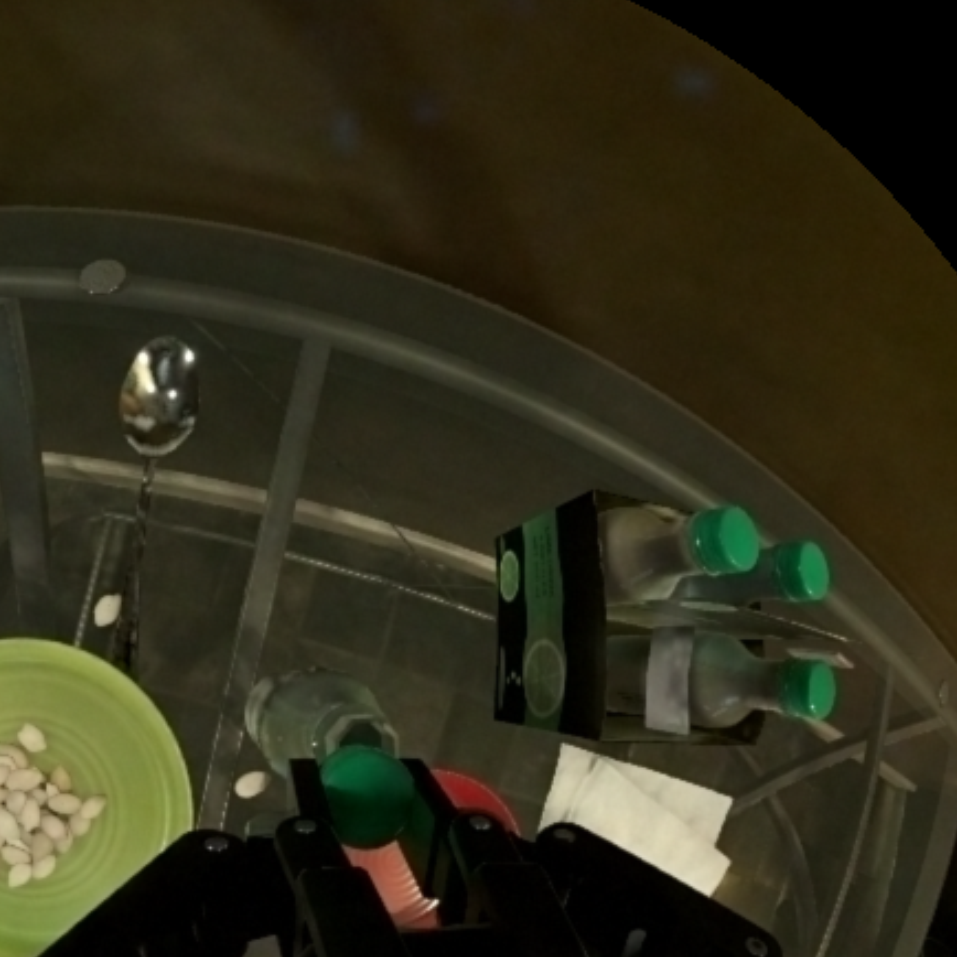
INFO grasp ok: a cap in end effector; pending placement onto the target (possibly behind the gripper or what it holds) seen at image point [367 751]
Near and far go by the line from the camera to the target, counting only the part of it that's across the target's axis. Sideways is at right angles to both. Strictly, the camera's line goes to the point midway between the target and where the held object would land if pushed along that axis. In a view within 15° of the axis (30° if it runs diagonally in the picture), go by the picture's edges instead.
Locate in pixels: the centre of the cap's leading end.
(356, 791)
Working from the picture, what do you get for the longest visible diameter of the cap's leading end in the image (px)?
94
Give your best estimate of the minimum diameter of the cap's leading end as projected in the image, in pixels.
91
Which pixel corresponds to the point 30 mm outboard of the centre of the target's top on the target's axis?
(400, 767)
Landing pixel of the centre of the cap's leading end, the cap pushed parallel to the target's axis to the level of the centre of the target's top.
(348, 784)
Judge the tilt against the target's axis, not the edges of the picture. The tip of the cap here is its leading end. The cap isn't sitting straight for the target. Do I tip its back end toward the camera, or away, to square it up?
Away
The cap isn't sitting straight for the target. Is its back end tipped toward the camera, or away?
Toward
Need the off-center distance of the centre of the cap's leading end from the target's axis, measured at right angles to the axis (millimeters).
11.0
